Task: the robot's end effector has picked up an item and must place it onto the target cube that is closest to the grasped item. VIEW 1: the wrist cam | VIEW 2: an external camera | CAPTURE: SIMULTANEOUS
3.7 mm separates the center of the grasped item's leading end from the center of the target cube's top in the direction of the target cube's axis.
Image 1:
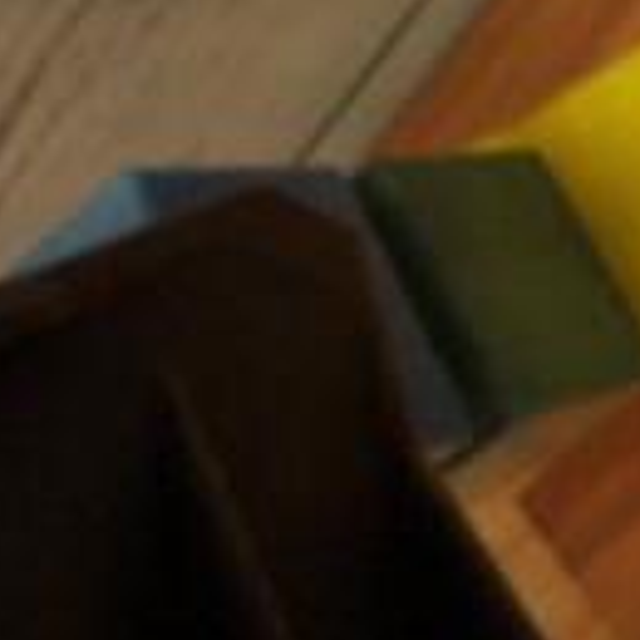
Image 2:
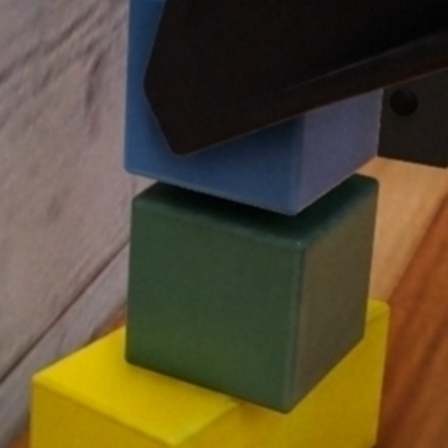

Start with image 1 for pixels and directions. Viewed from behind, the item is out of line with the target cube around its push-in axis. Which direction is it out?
Clockwise
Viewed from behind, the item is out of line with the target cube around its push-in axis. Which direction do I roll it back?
Counterclockwise
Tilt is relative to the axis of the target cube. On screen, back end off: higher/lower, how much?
Higher, 2°
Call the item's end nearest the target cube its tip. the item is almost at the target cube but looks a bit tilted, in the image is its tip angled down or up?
its tip is angled down.
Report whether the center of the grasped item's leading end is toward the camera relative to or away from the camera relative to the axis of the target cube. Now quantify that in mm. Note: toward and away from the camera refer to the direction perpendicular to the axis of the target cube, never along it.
Away, 2 mm
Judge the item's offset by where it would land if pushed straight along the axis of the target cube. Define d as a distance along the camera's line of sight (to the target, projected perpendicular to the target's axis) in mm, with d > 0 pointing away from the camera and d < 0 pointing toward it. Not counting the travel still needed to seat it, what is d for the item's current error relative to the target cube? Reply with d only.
2
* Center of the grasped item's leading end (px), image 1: (307, 370)
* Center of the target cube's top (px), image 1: (344, 363)
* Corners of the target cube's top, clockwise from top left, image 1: (190, 313), (372, 151), (523, 419), (316, 562)
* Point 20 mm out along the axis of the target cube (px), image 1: (201, 392)
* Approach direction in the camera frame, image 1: [0.72, 0.05, 0.69]
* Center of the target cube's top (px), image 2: (258, 186)
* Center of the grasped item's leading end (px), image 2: (251, 166)
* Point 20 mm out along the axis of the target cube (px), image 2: (266, 64)
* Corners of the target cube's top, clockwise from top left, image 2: (127, 196), (218, 134), (383, 176), (303, 245)
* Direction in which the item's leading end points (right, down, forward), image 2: [-0.04, 0.93, 0.36]
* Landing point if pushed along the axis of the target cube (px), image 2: (250, 188)
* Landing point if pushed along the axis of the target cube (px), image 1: (332, 365)
